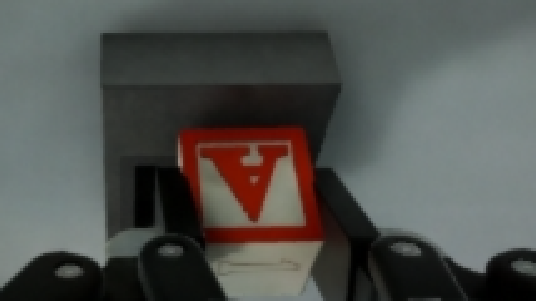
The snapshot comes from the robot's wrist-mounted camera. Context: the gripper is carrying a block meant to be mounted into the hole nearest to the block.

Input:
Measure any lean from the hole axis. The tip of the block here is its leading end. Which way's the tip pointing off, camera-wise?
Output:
Toward the camera.
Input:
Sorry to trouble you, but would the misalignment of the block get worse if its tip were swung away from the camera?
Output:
No
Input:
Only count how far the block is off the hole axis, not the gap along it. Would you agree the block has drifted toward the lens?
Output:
Yes
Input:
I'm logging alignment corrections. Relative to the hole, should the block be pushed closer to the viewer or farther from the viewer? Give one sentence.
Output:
It should be pushed farther from the viewer.
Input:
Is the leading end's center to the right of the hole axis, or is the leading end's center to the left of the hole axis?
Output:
right
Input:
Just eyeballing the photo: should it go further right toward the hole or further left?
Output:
It should go further left.
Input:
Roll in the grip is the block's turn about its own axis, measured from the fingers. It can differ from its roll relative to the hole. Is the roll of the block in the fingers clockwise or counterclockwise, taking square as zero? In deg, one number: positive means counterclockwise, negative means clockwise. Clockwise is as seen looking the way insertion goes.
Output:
2
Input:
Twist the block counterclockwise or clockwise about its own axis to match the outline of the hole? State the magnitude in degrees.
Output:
2° clockwise
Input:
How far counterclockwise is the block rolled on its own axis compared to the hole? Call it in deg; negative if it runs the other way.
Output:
2
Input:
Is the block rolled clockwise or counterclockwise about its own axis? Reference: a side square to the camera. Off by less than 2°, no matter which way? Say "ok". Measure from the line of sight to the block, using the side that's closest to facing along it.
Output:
clockwise
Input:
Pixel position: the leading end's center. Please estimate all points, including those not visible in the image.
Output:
(235, 160)
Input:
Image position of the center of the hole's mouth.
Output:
(197, 203)
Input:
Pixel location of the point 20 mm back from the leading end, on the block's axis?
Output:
(244, 231)
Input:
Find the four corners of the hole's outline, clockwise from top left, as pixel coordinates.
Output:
(134, 164), (270, 164), (252, 236), (133, 236)
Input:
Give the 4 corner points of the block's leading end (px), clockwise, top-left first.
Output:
(179, 128), (304, 125), (285, 189), (175, 192)
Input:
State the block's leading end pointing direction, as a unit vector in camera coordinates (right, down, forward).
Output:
[0.00, -0.79, 0.62]
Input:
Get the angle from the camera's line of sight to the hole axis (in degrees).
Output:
57
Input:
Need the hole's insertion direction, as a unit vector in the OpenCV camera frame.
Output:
[0.01, -0.74, 0.68]
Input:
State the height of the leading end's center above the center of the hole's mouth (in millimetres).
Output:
2
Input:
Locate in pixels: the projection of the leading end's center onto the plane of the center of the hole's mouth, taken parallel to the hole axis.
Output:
(234, 156)
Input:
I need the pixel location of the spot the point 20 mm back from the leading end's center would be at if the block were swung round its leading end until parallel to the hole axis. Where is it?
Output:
(245, 228)
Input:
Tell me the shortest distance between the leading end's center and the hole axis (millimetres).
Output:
23
